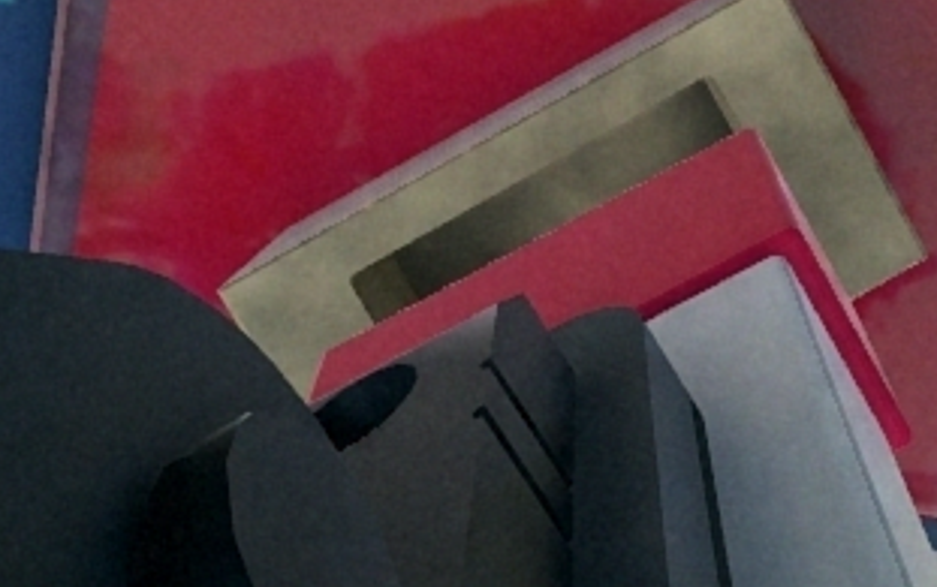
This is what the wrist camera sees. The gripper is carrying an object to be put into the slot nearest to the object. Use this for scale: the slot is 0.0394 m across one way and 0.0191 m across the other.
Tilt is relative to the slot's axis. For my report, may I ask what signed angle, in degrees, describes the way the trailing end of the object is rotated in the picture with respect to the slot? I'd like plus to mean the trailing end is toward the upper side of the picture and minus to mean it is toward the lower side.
-12°
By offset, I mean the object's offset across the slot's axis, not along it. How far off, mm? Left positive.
-1 mm
